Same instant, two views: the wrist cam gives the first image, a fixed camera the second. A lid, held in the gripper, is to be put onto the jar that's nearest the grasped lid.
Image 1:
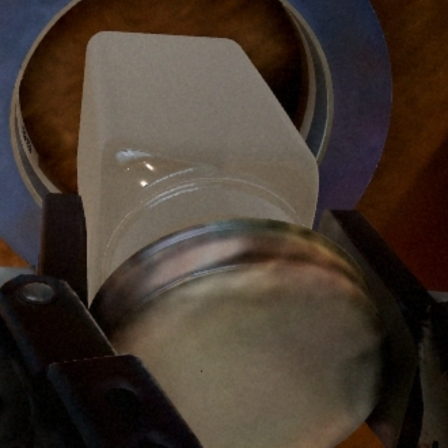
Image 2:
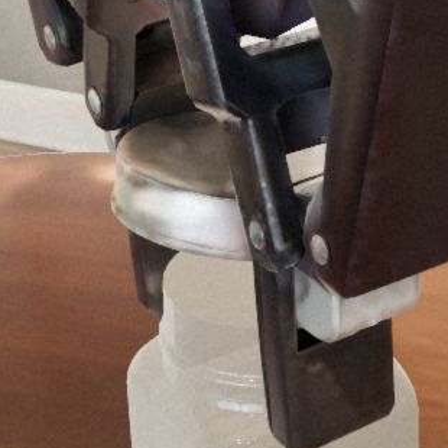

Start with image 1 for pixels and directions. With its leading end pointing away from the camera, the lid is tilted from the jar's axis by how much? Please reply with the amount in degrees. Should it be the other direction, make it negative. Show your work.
If it were straight, the lid would be seen about 35° from end-on
It's seen about 44° from end-on
Its rear end leans 44 - 35 = 9° away from the camera, so its leading end points towards the camera
Answer: -9

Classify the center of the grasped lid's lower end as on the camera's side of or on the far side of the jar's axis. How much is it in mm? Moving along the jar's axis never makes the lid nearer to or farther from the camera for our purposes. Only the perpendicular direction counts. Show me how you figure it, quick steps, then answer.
Image 1: leading end at [226, 334], jar at [217, 308]
Image 2: leading end at [242, 209], jar at [264, 272]
Let g be the gap along the axis, d the offset away from image 1's camera, and s the offset to the right in image 1
s ≈ 0.2 mm
In image 1 it looks 4.2 mm out along the axis: 0.55 g + 0.83 d = 4.2
In image 2 it looks 11.0 mm out along the axis: 0.86 g + 0.39 d + 0.33 s = 11.0
Solving: g = 14.9 mm, d = -4.8 mm
Answer: 4.8 mm to the camera's side
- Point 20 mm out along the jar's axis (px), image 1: [237, 378]
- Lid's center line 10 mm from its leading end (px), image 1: [239, 380]
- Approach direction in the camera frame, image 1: [0.03, -0.41, 0.91]
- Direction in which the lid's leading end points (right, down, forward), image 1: [0.00, -0.54, 0.84]
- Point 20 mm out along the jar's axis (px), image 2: [260, 173]
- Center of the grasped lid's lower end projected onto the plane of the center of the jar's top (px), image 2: [246, 284]
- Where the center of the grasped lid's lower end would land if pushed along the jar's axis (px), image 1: [211, 284]
